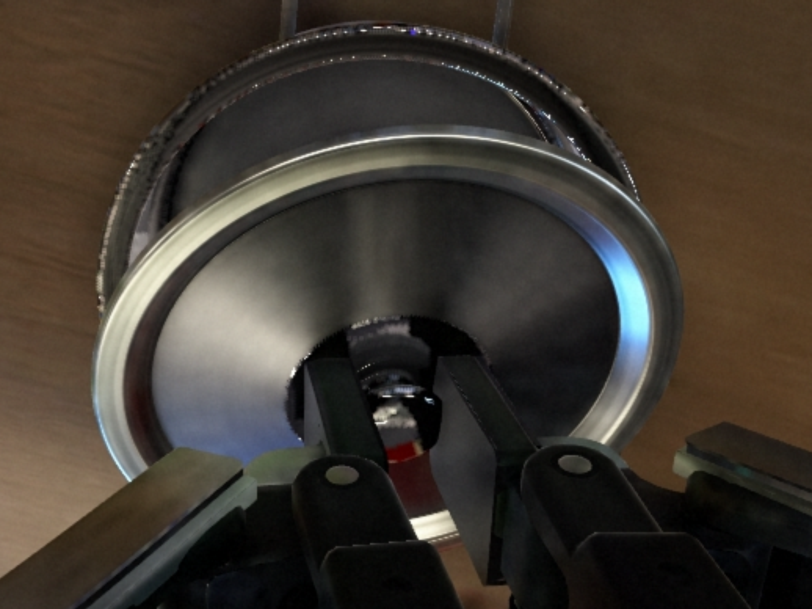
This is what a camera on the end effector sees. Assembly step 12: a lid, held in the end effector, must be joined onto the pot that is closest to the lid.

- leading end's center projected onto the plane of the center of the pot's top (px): (380, 331)
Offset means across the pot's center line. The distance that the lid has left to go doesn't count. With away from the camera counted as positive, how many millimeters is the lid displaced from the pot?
4.1 mm
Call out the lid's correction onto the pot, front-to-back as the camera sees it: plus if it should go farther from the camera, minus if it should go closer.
-4.1 mm
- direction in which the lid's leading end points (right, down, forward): [-0.08, -0.74, 0.66]
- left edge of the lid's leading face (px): (143, 416)
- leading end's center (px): (384, 378)
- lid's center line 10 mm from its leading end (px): (393, 421)
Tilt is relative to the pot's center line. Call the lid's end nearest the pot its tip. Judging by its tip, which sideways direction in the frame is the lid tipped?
Left
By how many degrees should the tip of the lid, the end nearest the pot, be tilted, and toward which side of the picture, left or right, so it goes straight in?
5° to the right
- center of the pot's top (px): (369, 313)
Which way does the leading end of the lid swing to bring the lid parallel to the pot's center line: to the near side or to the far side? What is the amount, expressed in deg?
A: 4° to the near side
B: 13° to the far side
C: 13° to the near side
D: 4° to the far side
B
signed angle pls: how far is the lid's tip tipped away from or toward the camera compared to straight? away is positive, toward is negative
-13°
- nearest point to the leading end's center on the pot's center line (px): (372, 359)
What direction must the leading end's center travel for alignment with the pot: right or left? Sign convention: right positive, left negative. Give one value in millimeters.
-1.7
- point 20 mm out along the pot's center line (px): (373, 371)
